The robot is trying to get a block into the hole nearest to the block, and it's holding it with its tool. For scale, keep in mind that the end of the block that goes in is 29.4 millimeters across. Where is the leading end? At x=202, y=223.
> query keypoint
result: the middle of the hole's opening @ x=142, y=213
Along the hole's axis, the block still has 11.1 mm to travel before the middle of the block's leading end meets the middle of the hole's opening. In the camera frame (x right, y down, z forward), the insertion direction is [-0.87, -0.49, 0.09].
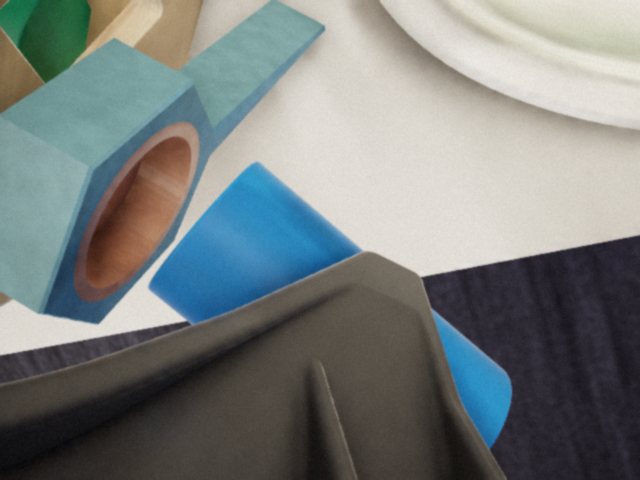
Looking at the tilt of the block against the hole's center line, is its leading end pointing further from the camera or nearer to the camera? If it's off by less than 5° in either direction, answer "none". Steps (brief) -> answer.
Leading end at x=202, y=223
10 mm back along its center line: x=246, y=259
If it were straight, that would be at x=251, y=250
The difference has a component of 2.0 px further from the camera
At about 1.01 px/mm, that's 2.0 / 1.01 = 2.0 mm
Its rear end leans asin(2.0 / 10) = 12° that way, so its leading end points nearer to the camera
=> Nearer
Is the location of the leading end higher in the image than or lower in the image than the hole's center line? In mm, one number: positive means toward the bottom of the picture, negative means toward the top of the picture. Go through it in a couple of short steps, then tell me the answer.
Leading end at x=202, y=223, hole at x=142, y=213
Gap along the axis ≈ 11.1 mm
Pushed straight in, it lands at x=149, y=193
Its miss has a component of 20.9 px toward the top of the picture
Scale that way ≈ 5.58 px/mm
Offset = 20.9 / 5.58 = 3.7 mm
=> -3.7
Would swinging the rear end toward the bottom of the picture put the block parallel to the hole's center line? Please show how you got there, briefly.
Leading end at x=202, y=223
10 mm back along its center line: x=246, y=259
If it were straight, that would be at x=251, y=250
The difference has a component of 9.9 px toward the bottom of the picture
At about 5.67 px/mm, that's 9.9 / 5.67 = 1.7 mm
Its rear end leans asin(1.7 / 10) = 10° that way, so its leading end points toward the top of the picture
=> No
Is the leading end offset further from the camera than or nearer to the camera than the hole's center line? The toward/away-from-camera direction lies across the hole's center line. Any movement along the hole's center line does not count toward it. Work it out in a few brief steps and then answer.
Leading end at x=202, y=223, hole at x=142, y=213
Gap along the axis ≈ 11.1 mm
Pushed straight in, it lands at x=149, y=193
Its miss has a component of 4.4 px nearer to the camera
Scale that way ≈ 2.01 px/mm
Offset = 4.4 / 2.01 = 2.2 mm
=> Nearer
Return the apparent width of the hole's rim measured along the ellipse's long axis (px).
174
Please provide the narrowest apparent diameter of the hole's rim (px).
62
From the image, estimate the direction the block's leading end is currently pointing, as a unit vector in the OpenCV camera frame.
[-0.76, -0.64, -0.09]
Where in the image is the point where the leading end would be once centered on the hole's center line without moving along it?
x=194, y=243
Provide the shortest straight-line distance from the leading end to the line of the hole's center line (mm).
4.3
